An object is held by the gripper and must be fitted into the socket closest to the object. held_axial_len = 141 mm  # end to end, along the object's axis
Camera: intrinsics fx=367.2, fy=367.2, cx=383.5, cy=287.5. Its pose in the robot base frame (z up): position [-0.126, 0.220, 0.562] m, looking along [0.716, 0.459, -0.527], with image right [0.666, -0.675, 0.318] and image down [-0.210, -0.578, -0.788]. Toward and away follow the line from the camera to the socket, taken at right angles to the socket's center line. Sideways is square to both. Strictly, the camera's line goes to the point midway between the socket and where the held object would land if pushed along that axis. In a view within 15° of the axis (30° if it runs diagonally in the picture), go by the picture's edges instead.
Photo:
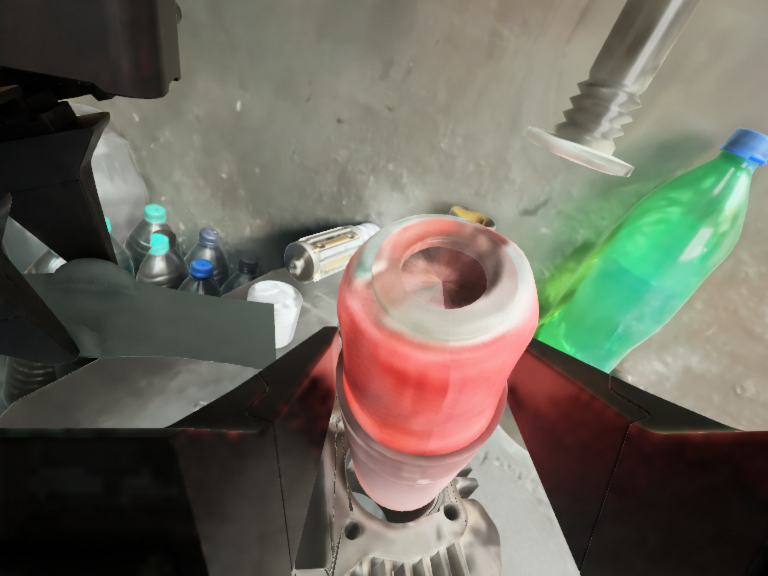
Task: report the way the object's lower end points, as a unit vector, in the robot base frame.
[0.43, 0.03, -0.90]
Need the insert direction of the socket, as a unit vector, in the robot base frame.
[0.00, 0.00, -1.00]
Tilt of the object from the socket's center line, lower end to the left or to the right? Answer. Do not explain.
right
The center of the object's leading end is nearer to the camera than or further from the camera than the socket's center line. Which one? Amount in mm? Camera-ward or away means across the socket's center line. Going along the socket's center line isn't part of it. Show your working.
Lower end at [401, 455], socket at [392, 470]
Gap along the axis ≈ 13.8 mm
Pushed straight in, it lands at [392, 470]
Its miss has a component of 0.1 px nearer to the camera
Scale that way ≈ 1.75 px/mm
Offset = 0.1 / 1.75 = 0.1 mm
So: nearer, 0.1 mm
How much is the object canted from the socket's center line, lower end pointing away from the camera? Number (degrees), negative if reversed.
25
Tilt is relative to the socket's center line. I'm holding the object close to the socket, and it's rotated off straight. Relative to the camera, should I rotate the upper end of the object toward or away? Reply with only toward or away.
away
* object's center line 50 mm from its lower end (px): [408, 423]
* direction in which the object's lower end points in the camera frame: [-0.02, 0.60, 0.80]
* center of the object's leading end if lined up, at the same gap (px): [401, 455]
